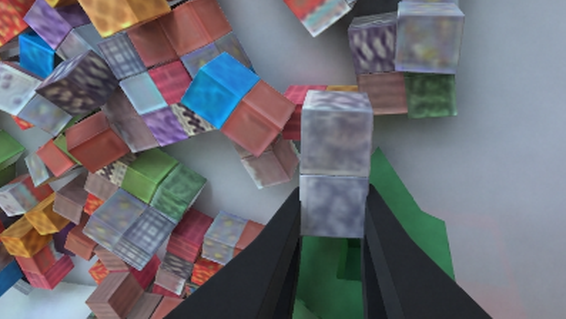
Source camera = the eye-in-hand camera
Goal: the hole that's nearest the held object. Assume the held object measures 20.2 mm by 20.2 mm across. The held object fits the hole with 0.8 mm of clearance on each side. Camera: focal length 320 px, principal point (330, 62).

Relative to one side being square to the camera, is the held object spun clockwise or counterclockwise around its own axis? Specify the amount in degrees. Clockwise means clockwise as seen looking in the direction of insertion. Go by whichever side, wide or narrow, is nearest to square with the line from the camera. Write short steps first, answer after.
Across its leading end, its midline runs from (301, 214) to (362, 217)
Square to the camera, that would run from (301, 214) to (362, 218)
So it's rolled about 1° counterclockwise
Final answer: 1° counterclockwise
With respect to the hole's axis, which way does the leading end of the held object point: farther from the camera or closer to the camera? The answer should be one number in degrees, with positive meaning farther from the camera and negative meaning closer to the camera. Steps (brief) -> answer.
If it were straight, the held object would be seen about 44° from end-on
It's seen about 54° from end-on
Its rear end leans 54 - 44 = 10° farther from the camera, so its leading end points closer to the camera
Final answer: -10
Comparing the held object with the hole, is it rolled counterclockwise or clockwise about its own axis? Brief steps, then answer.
Across its leading end, its midline runs from (301, 214) to (362, 217)
Matched to the hole, that would run from (302, 211) to (362, 221)
So it's rolled about 10° counterclockwise
Final answer: counterclockwise
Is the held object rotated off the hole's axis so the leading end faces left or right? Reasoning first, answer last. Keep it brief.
Leading end at (332, 216)
30 mm back along its center line: (336, 130)
If it were straight, that would be at (321, 139)
The difference has a component of 15.2 px right
At about 3.28 px/mm, that's 15.2 / 3.28 = 4.6 mm
Its rear end leans asin(4.6 / 30) = 9° that way, so its leading end points left
Final answer: left
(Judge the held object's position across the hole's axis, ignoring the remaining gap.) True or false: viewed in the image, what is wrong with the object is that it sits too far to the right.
False
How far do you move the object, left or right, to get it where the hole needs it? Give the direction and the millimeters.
11.8 mm right
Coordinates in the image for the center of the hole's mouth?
(371, 251)
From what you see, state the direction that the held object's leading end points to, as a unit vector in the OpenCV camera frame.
[-0.04, 0.98, 0.18]
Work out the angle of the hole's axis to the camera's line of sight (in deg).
38
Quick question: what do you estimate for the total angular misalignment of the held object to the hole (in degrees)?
14
